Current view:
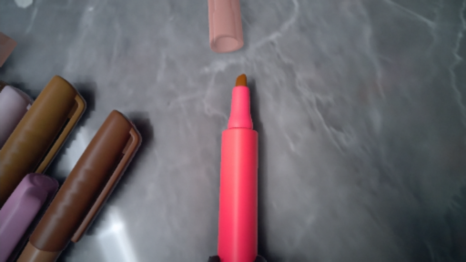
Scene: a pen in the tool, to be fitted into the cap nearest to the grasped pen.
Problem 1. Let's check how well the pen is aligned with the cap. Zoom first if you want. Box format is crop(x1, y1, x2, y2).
crop(160, 10, 300, 150)
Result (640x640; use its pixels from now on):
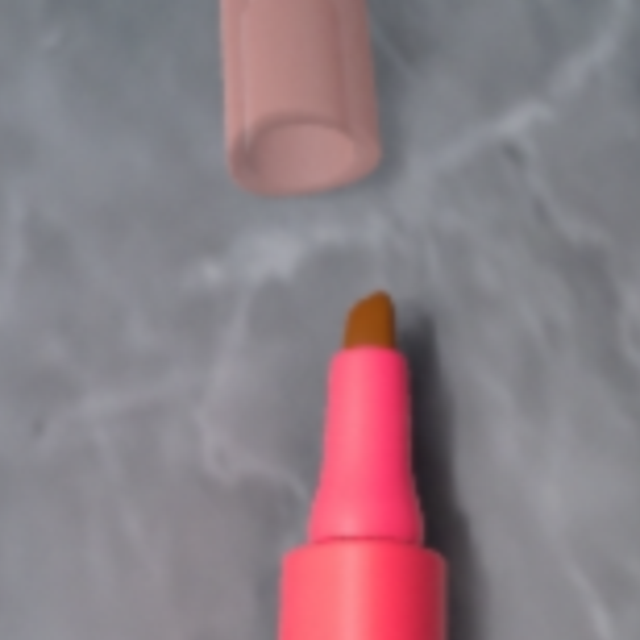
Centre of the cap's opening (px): (300, 157)
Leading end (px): (375, 290)
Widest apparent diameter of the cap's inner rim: 105 px
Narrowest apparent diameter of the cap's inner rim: 59 px
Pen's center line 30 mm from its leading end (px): (369, 593)
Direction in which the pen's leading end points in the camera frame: [0.03, -0.98, 0.19]
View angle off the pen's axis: 65°
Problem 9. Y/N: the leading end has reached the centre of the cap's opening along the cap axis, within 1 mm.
No
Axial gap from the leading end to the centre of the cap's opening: 14.9 mm
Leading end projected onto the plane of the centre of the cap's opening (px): (364, 153)
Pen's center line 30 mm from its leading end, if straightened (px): (400, 592)
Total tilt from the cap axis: 6°
